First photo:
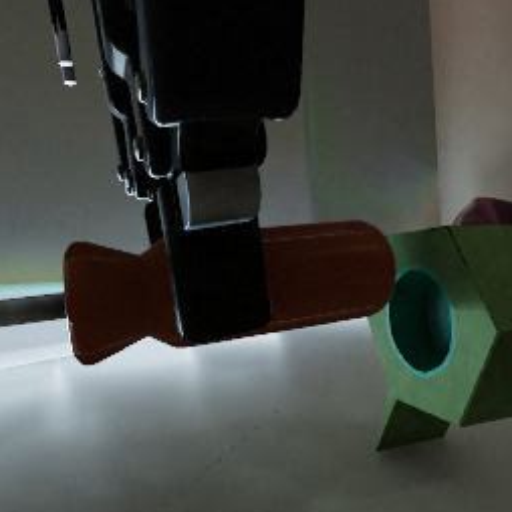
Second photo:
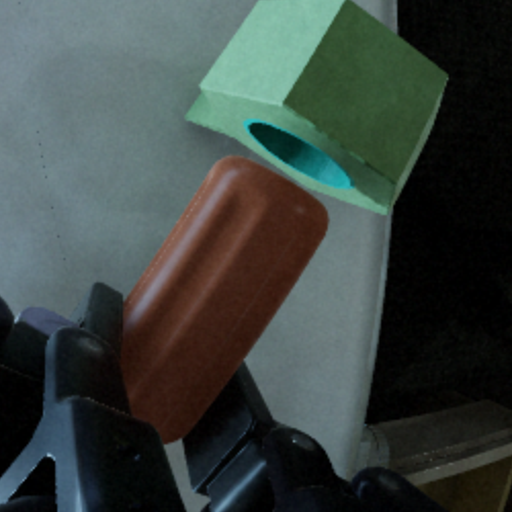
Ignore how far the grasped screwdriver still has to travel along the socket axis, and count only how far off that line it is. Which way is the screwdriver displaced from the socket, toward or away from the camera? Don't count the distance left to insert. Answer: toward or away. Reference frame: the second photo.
toward
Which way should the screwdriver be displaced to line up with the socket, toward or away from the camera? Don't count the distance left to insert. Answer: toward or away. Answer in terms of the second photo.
away
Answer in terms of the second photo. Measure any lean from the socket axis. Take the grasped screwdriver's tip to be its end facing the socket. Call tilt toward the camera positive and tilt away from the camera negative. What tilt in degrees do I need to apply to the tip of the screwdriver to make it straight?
-4.4°
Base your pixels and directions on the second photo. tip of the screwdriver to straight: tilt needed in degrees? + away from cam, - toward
+4.4°
